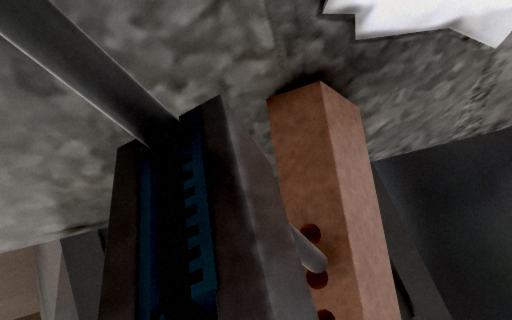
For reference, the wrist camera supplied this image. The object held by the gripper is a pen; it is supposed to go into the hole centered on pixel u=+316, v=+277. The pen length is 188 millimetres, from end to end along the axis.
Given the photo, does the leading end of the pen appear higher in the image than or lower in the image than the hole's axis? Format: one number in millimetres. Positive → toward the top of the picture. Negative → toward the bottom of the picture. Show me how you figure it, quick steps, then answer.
Leading end at (319, 264), hole at (316, 277)
Gap along the axis ≈ 5.1 mm
Pushed straight in, it lands at (324, 263)
Its miss has a component of 12.2 px toward the top of the picture
Scale that way ≈ 2.76 px/mm
Offset = 12.2 / 2.76 = 4.4 mm
Answer: 4.4
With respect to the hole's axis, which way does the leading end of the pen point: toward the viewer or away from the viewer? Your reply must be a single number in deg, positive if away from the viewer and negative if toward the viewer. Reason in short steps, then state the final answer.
Leading end at (319, 264)
50 mm back along its center line: (268, 221)
If it were straight, that would be at (249, 275)
The difference has a component of 24.4 px toward the viewer
At about 3.16 px/mm, that's 24.4 / 3.16 = 7.7 mm
Its rear end leans asin(7.7 / 50) = 9° that way, so its leading end points away from the viewer
Answer: 9
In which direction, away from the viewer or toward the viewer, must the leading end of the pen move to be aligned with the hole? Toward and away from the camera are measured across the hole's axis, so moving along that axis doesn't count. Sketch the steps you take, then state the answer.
Leading end at (319, 264), hole at (316, 277)
Gap along the axis ≈ 5.1 mm
Pushed straight in, it lands at (324, 263)
Its miss has a component of 10.2 px toward the viewer
Scale that way ≈ 2.48 px/mm
Offset = 10.2 / 2.48 = 4.1 mm
Answer: away
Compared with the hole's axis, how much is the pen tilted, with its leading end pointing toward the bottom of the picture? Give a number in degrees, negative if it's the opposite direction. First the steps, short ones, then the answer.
Leading end at (319, 264)
50 mm back along its center line: (268, 221)
If it were straight, that would be at (249, 275)
The difference has a component of 48.6 px toward the top of the picture
At about 3.67 px/mm, that's 48.6 / 3.67 = 13.2 mm
Its rear end leans asin(13.2 / 50) = 15° that way, so its leading end points toward the bottom of the picture
Answer: 15
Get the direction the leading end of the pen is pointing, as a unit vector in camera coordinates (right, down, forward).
[0.39, 0.42, 0.82]
